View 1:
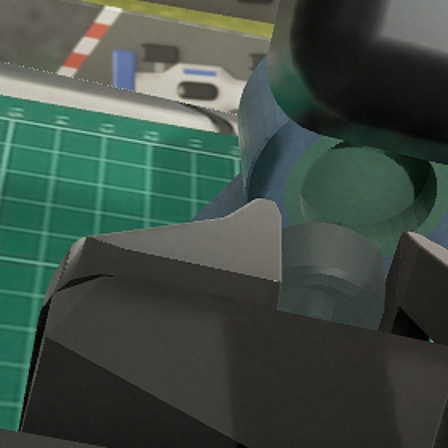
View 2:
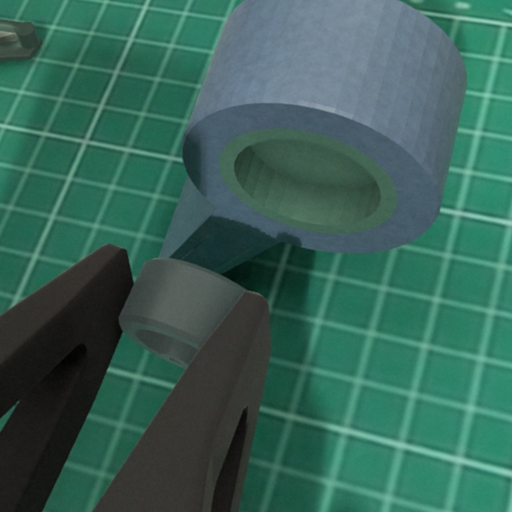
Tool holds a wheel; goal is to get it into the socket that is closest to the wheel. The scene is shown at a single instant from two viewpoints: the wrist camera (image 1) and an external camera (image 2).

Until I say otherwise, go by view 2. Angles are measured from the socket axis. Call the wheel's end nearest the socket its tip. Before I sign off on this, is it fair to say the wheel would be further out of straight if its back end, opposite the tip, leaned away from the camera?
Yes

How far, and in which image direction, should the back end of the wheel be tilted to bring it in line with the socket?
6° to the right

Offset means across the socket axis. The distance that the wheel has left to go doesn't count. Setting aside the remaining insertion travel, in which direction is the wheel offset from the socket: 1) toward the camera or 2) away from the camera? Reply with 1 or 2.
2

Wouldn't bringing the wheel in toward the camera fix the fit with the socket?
Yes

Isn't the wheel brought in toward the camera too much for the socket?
No

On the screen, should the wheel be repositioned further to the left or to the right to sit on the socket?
It should be repositioned further to the right.

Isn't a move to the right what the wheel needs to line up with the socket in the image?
Yes
